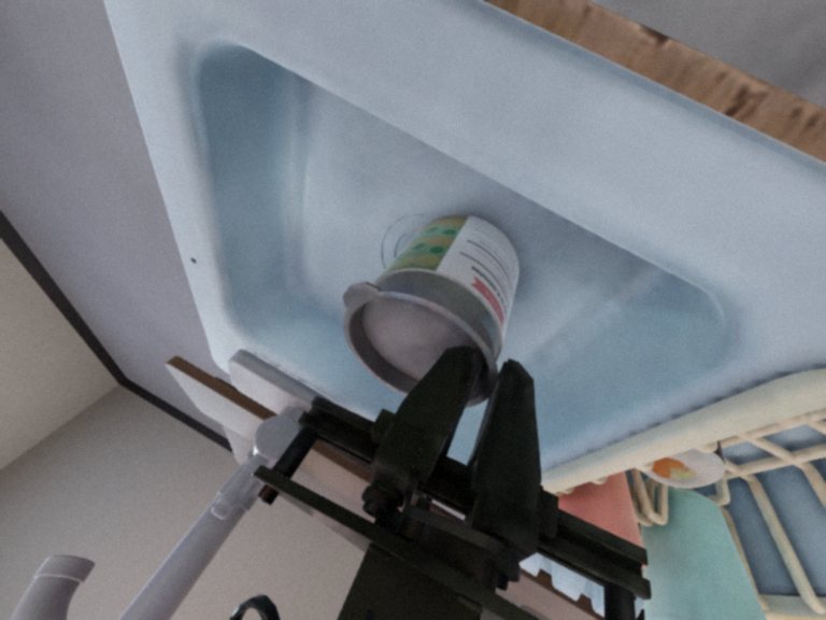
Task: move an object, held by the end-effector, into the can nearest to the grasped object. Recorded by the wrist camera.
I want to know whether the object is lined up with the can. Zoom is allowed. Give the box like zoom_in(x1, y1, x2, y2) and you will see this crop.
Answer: zoom_in(300, 200, 540, 440)
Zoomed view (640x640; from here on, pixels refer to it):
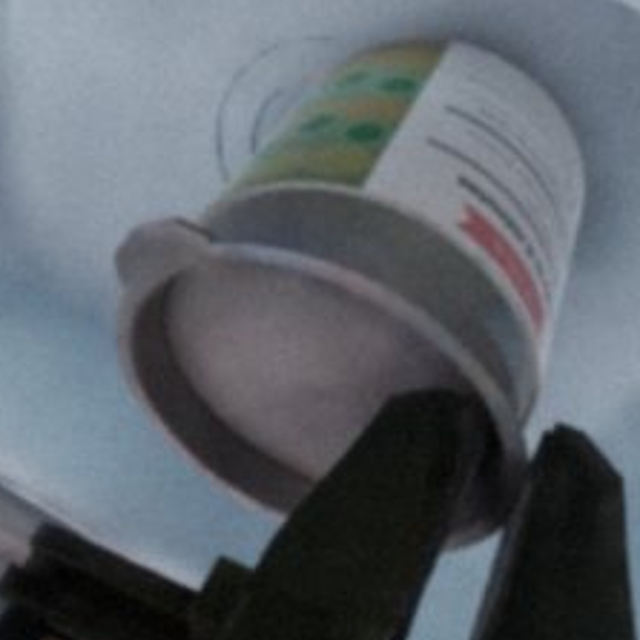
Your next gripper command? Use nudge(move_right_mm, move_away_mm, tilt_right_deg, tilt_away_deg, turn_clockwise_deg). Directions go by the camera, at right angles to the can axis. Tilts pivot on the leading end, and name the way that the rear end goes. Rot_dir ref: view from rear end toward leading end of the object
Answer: nudge(-0.1, -0.8, 0, -3, 0)
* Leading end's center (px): [330, 372]
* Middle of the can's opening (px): [341, 349]
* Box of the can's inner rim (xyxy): [177, 188, 527, 477]
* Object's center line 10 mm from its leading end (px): [306, 419]
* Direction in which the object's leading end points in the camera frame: [0.39, -0.63, 0.67]
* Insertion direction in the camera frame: [0.37, -0.60, 0.71]
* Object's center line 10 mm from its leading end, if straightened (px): [307, 417]
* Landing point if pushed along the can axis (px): [340, 353]
